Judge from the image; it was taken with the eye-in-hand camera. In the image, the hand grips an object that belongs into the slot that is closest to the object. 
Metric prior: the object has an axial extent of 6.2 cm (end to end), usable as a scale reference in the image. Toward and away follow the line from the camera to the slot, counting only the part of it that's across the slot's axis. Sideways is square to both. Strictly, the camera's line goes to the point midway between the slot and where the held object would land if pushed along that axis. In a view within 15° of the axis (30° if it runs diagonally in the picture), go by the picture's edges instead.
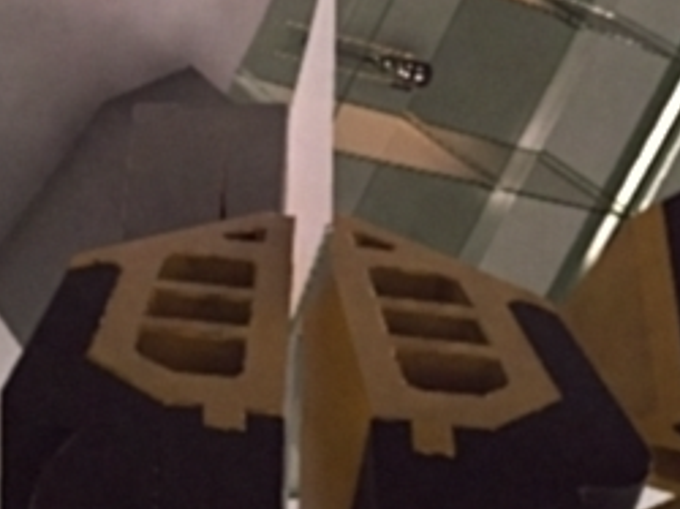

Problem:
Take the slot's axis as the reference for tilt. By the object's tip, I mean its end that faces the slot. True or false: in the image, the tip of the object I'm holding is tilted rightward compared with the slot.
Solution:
False
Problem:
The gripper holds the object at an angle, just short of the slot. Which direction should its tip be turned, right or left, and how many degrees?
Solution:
Right, 10 degrees
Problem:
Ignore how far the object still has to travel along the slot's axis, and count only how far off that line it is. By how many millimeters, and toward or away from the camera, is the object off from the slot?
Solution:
12.4 mm toward the camera.
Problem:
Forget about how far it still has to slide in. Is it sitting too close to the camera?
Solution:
Yes
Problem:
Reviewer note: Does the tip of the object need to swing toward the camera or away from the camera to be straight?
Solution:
The tip needs to swing 7° toward the camera.
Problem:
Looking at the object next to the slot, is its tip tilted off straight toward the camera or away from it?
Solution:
Its tip is tilted off away from the camera.
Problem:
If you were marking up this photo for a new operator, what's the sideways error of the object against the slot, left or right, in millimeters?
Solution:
Right, 11.6 mm
